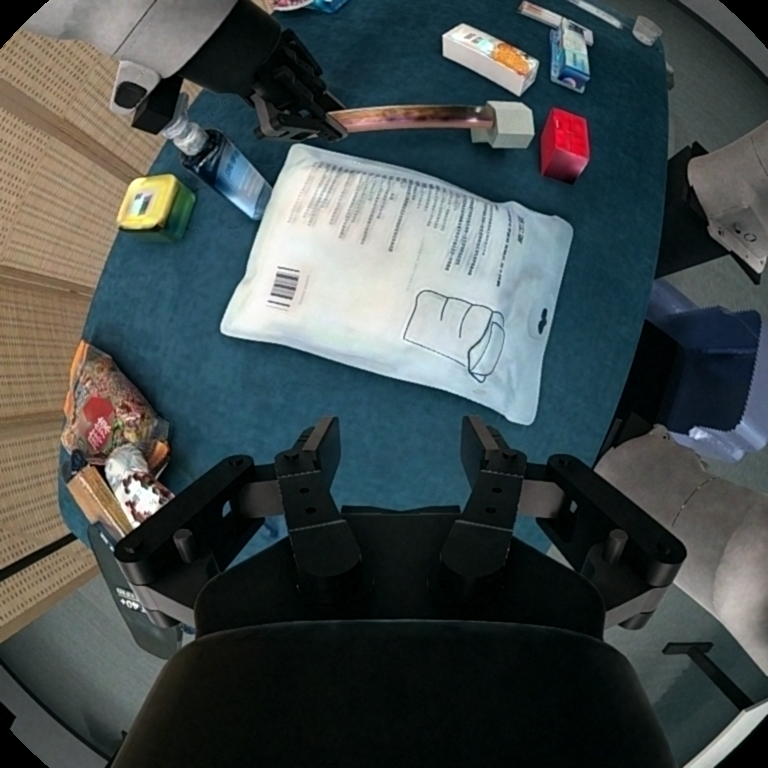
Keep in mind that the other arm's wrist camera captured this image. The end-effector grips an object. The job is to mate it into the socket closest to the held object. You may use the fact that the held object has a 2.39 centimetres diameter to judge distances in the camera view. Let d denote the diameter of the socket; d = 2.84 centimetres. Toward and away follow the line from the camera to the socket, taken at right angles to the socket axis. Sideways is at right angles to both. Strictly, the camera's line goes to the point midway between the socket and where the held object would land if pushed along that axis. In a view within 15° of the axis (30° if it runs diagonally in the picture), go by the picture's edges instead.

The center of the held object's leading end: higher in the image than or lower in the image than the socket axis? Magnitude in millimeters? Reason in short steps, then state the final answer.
Leading end at (490, 117), socket at (489, 124)
Gap along the axis ≈ 2.1 mm
Pushed straight in, it lands at (492, 117)
Its miss has a component of 6.2 px up in the image
Scale that way ≈ 0.91 px/mm
Offset = 6.2 / 0.91 = 6.8 mm
Answer: higher, 6.8 mm

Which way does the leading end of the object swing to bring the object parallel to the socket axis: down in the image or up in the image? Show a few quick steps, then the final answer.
Leading end at (490, 117)
50 mm back along its center line: (441, 116)
If it were straight, that would be at (441, 118)
The difference has a component of 2.7 px up in the image
At about 0.94 px/mm, that's 2.7 / 0.94 = 2.9 mm
Its rear end leans asin(2.9 / 50) = 3° that way, so its leading end points down in the image
Answer: up
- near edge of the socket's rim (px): (494, 124)
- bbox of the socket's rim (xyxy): [485, 111, 494, 136]
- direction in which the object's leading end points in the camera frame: [1.00, -0.07, -0.03]
